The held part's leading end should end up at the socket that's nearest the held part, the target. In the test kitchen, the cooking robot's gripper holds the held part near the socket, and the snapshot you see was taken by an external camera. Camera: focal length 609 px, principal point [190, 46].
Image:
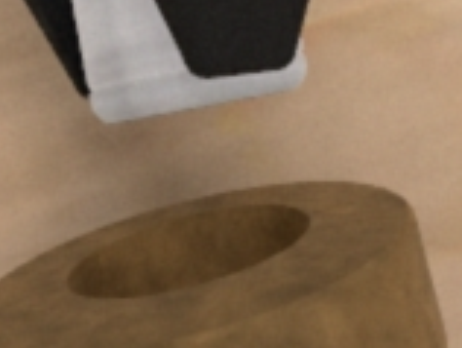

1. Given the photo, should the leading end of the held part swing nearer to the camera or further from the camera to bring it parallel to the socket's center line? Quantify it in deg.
3° further
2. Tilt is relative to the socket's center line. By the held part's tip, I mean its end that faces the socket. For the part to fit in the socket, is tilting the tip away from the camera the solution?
Yes
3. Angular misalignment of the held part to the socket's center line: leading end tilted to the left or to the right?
Left
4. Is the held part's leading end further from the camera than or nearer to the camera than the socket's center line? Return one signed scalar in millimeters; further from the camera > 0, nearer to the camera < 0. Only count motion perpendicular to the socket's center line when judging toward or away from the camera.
4.4
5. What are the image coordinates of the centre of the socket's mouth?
[188, 244]
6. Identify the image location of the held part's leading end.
[202, 106]
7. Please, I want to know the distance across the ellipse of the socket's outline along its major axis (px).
252
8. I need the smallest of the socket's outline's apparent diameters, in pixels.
69
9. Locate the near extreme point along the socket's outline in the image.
[192, 286]
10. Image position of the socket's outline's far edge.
[185, 216]
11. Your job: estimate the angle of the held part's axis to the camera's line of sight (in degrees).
89
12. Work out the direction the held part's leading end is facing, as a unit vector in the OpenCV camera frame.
[0.18, 0.98, -0.09]
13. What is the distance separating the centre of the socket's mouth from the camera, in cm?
9.0 cm
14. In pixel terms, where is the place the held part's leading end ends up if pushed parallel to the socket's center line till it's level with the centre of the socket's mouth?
[231, 225]
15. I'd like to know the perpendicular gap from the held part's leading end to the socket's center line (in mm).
8.0
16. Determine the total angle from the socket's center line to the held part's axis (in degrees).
4
